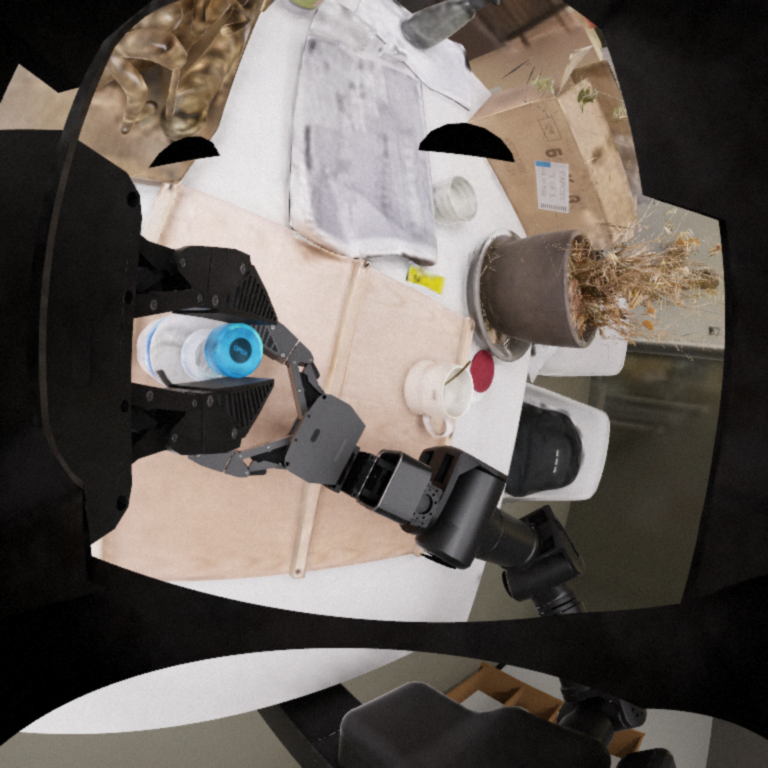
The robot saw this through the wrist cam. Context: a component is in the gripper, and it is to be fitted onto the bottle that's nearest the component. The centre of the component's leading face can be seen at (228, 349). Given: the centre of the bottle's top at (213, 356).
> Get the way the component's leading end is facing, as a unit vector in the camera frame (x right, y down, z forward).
[-0.74, -0.10, 0.66]
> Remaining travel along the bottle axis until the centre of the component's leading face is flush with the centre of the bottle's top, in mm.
3.9 mm
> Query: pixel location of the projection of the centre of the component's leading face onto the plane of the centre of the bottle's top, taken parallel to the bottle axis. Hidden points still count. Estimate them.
(226, 349)
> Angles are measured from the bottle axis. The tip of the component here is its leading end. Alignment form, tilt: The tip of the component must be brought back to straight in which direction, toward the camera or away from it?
The tip must be brought back 6° away from the camera.
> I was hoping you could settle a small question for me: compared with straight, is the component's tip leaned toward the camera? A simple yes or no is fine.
Yes
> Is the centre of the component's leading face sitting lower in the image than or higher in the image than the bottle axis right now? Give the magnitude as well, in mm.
Higher, 5.3 mm
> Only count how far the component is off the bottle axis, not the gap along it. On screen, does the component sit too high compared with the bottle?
Yes
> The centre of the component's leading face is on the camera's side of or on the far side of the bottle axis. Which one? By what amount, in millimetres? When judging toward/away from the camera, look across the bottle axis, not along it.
Far side, 7.4 mm
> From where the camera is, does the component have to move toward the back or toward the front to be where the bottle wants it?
front
